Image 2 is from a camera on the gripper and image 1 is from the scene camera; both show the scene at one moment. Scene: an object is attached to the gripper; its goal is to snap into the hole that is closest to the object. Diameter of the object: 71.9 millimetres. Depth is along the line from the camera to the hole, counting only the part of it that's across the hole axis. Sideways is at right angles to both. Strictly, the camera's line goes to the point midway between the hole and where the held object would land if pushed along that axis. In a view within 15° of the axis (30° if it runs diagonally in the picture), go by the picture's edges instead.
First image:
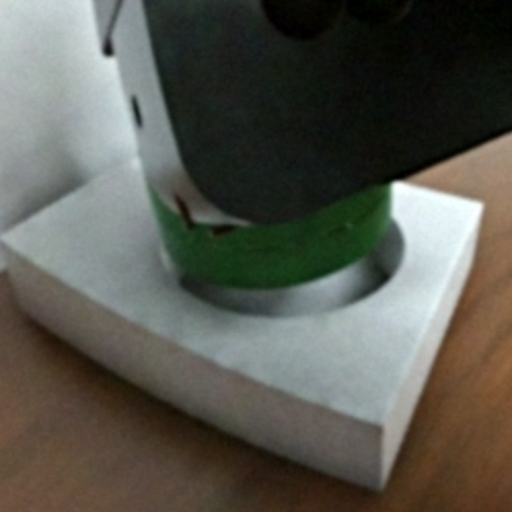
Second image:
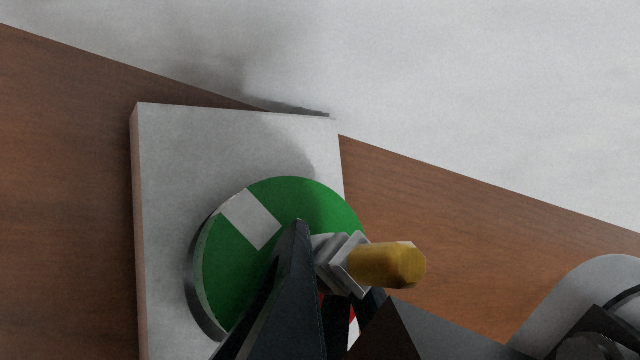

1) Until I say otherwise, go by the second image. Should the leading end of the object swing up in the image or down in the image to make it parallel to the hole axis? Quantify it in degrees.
0°
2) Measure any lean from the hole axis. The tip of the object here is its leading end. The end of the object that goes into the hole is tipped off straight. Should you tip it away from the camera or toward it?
toward
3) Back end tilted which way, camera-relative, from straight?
Toward the camera.
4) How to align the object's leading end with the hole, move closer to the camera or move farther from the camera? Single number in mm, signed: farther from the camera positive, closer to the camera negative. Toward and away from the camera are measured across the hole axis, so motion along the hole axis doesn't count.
-0.5
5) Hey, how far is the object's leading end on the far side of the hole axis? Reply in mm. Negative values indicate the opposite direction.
0.5
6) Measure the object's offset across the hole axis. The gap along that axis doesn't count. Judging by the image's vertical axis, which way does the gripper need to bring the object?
Down
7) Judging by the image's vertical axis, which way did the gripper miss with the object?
Up
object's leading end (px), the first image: (273, 205)
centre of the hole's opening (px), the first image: (283, 234)
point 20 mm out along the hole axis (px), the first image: (282, 173)
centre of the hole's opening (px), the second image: (263, 270)
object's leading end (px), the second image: (272, 262)
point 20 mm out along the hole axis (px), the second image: (282, 272)
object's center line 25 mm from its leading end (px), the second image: (291, 262)
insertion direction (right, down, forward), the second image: [-0.53, 0.15, 0.83]
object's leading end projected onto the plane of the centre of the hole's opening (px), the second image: (265, 262)
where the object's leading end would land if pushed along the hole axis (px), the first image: (274, 229)
